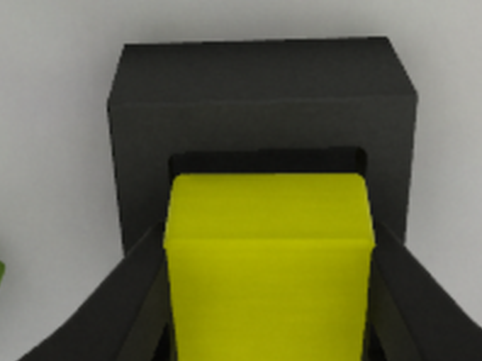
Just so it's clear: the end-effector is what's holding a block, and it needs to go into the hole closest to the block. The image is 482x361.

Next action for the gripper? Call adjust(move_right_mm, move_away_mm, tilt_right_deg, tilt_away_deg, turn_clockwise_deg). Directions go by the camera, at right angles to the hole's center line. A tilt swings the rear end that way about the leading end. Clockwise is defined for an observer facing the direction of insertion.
adjust(0.1, 0.0, 4, -7, 0)
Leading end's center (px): [269, 242]
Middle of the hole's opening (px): [268, 232]
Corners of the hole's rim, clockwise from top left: [167, 153], [367, 146], [358, 303], [179, 311]
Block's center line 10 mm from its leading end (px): [269, 290]
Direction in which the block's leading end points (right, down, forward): [0.01, -0.56, 0.83]
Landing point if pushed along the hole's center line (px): [268, 232]
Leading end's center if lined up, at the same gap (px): [269, 242]
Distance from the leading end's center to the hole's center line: 0.1 mm
